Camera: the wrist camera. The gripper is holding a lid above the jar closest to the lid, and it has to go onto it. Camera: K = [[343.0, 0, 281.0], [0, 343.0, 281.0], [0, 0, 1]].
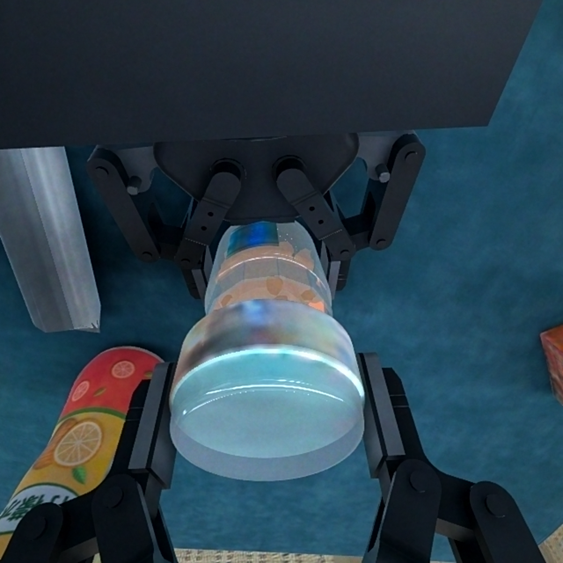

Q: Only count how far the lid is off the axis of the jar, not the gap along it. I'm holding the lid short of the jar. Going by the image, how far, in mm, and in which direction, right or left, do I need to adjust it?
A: 0.8 mm, right
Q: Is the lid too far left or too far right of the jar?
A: left
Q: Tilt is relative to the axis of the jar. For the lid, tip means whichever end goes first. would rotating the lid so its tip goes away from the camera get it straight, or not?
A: yes
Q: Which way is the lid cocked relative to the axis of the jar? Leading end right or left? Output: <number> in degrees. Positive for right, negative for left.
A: 1
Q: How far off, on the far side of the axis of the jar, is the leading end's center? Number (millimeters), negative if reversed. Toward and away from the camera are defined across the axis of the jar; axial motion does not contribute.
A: -4.1
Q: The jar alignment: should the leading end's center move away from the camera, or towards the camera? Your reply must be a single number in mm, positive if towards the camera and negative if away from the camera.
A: -4.1
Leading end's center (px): (268, 362)
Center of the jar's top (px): (269, 333)
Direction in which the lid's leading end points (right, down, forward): [-0.03, -0.62, 0.79]
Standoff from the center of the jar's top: 23.6 mm
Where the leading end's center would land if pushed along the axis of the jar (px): (267, 326)
